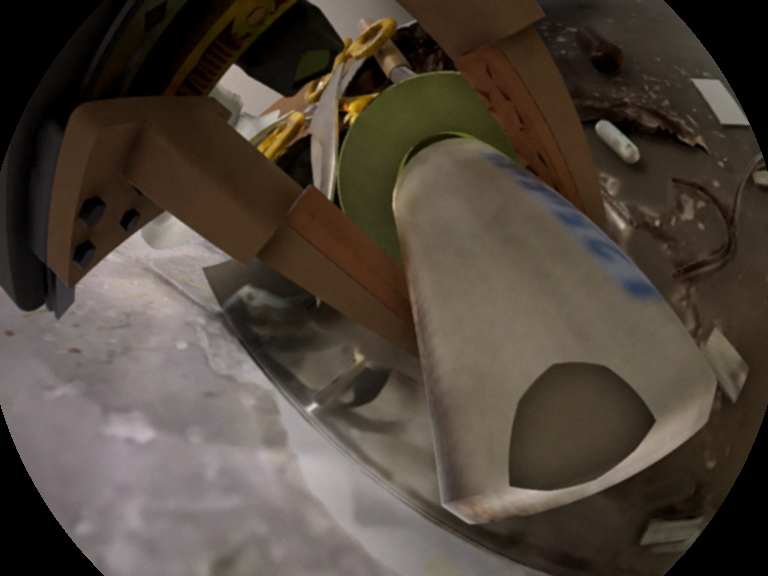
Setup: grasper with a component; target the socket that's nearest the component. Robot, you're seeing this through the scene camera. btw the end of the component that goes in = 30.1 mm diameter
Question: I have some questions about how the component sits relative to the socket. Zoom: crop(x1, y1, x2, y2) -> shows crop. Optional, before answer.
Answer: crop(300, 10, 760, 470)
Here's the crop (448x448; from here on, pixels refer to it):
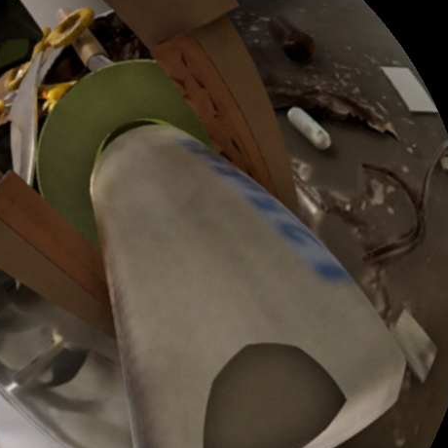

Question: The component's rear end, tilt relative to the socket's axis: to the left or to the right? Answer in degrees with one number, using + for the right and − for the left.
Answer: 10

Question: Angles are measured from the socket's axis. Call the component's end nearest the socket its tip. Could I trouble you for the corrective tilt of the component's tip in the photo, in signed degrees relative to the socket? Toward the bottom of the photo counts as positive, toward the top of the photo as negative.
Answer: +11°

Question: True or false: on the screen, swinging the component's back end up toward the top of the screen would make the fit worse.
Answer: False
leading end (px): [153, 185]
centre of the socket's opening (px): [148, 172]
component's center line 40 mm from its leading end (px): [225, 322]
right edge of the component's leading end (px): [209, 187]
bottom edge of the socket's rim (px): [144, 222]
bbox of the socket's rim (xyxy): [94, 119, 200, 222]

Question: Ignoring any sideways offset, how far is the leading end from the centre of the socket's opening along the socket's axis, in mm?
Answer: Can't tell exactly from nearly end-on: probably 12 to 23 mm. A look from the side would settle it.
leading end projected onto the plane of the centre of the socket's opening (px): [147, 173]
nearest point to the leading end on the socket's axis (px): [154, 184]
